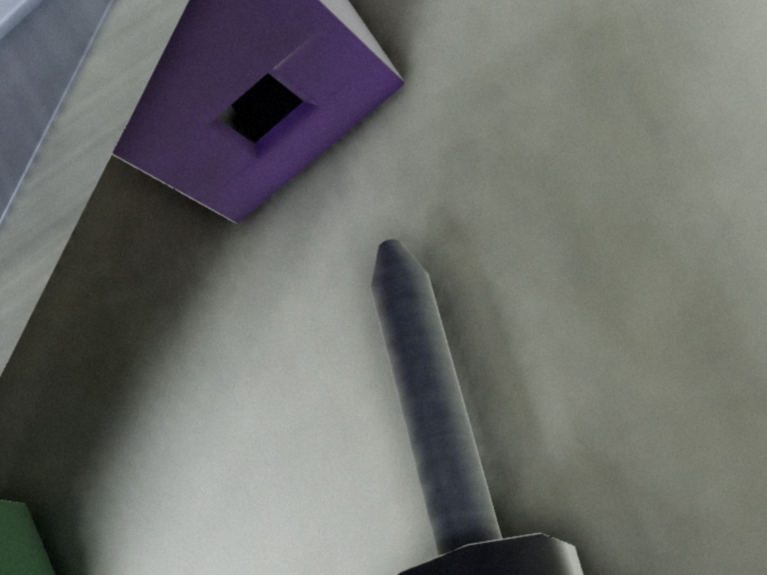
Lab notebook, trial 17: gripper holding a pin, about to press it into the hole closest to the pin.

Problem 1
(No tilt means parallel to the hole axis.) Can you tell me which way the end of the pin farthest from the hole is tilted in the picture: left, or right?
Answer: Left
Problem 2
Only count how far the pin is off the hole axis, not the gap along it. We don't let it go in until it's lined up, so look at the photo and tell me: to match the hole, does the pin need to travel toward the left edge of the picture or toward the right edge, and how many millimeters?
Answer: Toward the left edge, 3.5 mm
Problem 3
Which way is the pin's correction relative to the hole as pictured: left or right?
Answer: Left
